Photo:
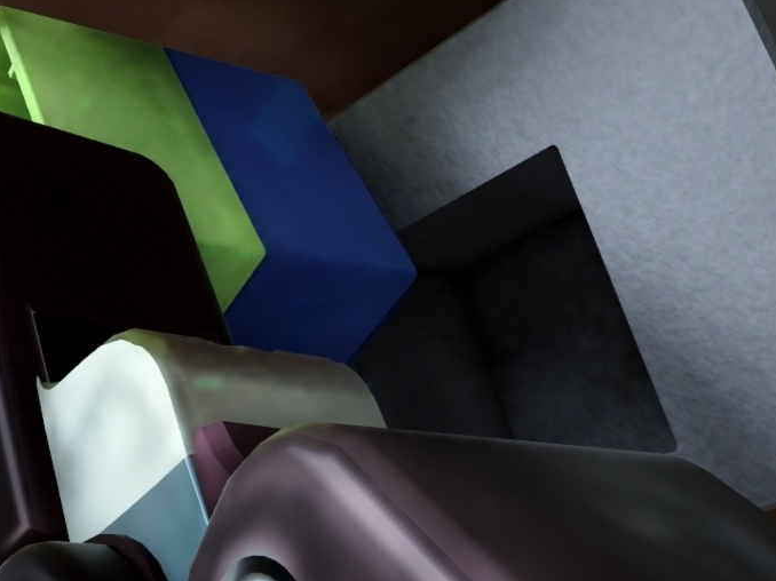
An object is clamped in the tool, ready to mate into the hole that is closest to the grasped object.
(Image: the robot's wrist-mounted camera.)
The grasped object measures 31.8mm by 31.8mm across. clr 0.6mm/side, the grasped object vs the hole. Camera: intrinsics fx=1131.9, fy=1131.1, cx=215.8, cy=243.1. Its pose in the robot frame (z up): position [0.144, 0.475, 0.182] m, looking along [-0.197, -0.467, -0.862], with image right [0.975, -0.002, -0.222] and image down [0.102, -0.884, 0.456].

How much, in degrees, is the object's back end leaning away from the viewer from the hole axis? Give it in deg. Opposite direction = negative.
8.3

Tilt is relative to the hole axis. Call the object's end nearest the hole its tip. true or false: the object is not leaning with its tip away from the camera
true

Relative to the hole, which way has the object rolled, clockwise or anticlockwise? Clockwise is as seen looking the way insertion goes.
anticlockwise

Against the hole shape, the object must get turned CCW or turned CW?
CW

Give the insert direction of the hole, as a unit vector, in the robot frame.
[0.58, -0.35, -0.74]

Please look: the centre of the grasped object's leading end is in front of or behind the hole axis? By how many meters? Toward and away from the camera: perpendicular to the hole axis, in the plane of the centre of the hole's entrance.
0.0198 m behind

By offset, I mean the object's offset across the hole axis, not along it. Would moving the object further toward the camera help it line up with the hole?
Yes

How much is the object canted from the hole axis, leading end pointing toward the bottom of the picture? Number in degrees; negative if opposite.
5.3

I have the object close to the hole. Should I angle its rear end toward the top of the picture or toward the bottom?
Bottom

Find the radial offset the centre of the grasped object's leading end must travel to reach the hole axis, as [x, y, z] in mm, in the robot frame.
[17.0, 0.3, 13.2]

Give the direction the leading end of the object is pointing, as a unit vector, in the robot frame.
[0.70, -0.37, -0.61]

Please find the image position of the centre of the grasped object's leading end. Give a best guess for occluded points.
(312, 273)

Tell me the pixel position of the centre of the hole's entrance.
(483, 346)

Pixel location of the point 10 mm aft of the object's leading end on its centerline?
(244, 264)

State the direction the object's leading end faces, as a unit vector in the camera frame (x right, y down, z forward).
[0.82, 0.12, 0.56]

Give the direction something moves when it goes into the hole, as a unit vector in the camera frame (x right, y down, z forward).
[0.73, 0.03, 0.68]

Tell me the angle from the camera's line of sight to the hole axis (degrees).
33.6

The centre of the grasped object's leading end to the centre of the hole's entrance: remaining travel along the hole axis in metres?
0.0057 m

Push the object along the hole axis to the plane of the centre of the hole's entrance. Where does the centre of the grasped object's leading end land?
(343, 274)

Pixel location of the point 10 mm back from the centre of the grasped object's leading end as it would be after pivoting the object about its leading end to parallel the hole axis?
(252, 272)

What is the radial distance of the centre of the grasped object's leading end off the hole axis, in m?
0.0216
